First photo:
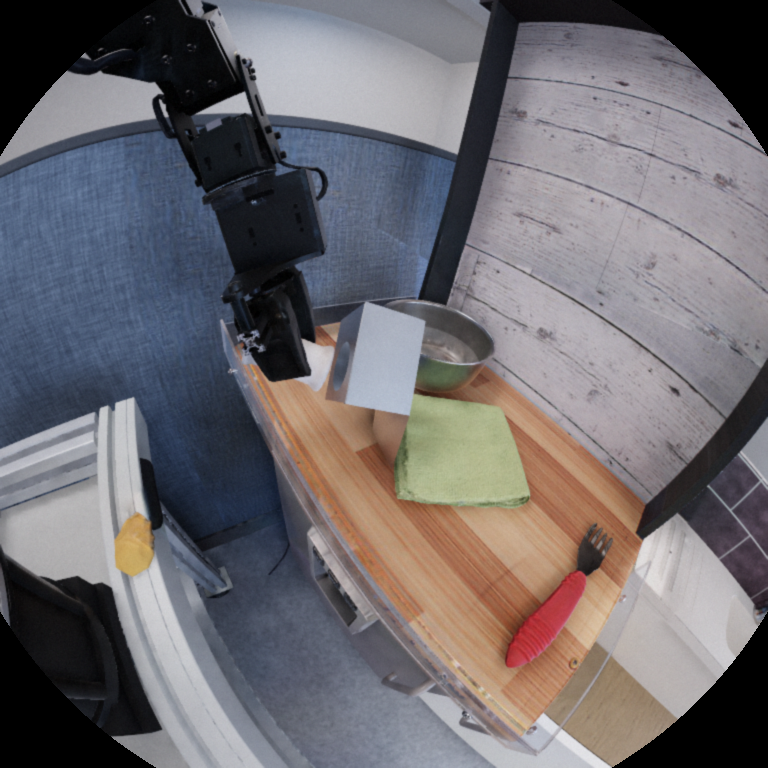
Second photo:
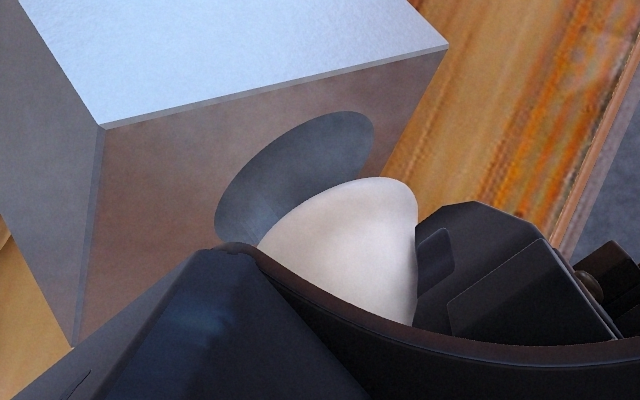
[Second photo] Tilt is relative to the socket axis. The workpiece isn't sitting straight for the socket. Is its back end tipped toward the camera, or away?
Toward
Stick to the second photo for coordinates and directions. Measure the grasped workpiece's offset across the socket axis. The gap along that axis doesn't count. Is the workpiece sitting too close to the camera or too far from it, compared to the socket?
Too far
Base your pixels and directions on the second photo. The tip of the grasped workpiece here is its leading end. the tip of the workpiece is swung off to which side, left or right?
right
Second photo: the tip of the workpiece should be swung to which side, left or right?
left
